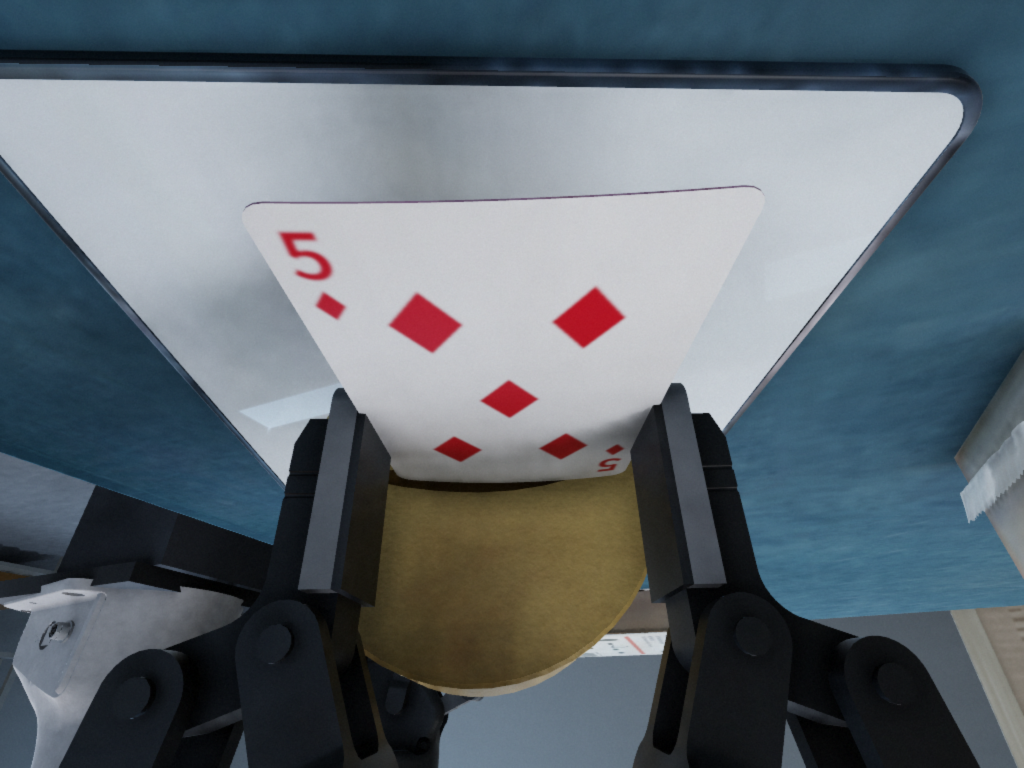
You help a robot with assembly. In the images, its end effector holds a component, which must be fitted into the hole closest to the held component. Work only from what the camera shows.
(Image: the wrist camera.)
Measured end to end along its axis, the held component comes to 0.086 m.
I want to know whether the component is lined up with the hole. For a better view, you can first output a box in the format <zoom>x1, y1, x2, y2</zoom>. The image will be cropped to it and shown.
<zoom>240, 50, 790, 600</zoom>
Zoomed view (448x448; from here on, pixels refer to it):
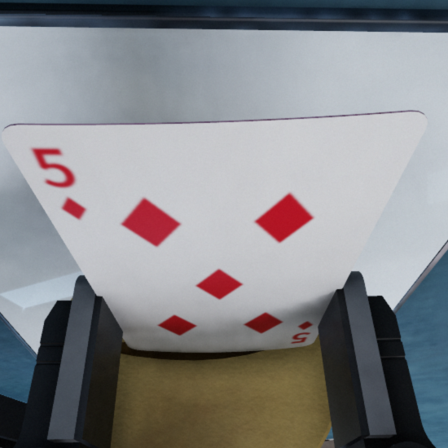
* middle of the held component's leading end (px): [221, 349]
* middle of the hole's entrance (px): [194, 350]
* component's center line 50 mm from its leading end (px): [219, 264]
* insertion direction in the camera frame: [-0.02, 0.54, 0.84]
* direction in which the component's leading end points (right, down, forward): [0.01, 0.49, 0.87]
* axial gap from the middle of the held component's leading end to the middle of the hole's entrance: 8 mm
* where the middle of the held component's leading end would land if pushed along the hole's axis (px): [220, 359]
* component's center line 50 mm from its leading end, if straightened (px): [226, 251]
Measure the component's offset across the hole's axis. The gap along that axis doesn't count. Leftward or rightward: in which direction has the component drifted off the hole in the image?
Rightward
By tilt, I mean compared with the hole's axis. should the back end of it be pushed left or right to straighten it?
right
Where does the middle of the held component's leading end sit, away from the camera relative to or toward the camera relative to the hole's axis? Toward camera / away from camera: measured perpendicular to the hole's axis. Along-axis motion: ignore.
toward
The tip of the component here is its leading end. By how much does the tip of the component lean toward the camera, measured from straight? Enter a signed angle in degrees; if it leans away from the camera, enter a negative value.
-3°
